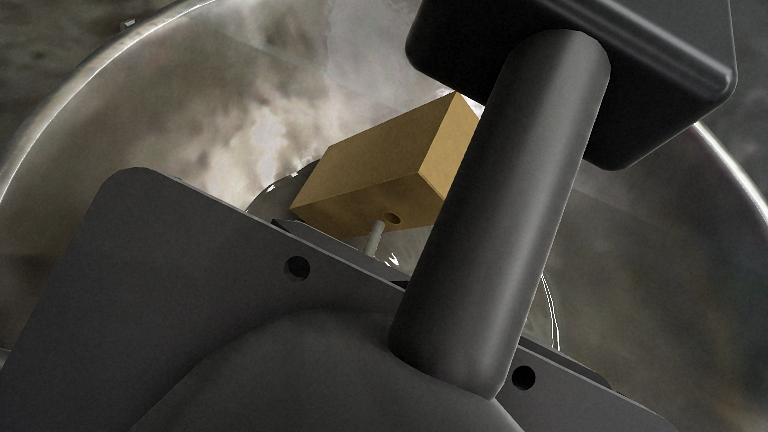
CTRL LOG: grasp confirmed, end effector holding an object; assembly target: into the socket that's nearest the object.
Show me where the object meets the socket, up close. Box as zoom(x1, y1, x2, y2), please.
zoom(340, 160, 440, 260)
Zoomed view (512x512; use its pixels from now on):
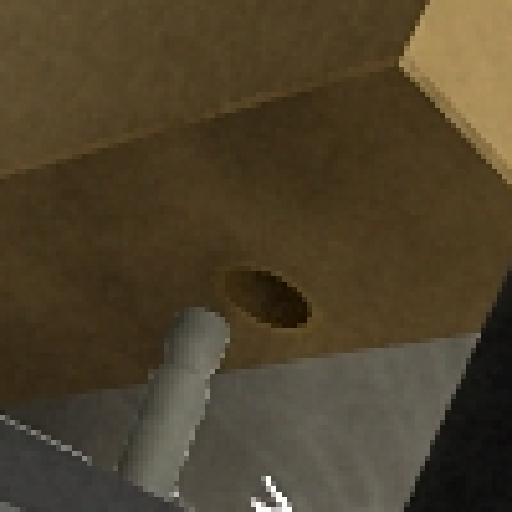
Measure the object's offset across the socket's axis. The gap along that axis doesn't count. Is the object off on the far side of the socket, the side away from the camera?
No
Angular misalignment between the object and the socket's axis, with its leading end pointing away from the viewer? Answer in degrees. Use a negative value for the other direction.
-1.3
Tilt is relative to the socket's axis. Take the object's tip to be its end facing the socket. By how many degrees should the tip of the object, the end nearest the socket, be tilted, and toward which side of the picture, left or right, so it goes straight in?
4.9° to the right
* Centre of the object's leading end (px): (203, 322)
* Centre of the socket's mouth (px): (266, 298)
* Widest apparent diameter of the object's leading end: 58 px
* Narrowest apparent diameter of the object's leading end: 26 px
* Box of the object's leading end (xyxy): [176, 306, 231, 338]
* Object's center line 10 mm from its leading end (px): (164, 424)
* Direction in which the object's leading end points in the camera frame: [0.31, -0.83, 0.47]
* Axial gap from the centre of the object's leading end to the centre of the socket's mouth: 7 mm
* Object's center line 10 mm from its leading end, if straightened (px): (155, 419)
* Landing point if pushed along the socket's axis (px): (236, 256)
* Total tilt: 5.1°
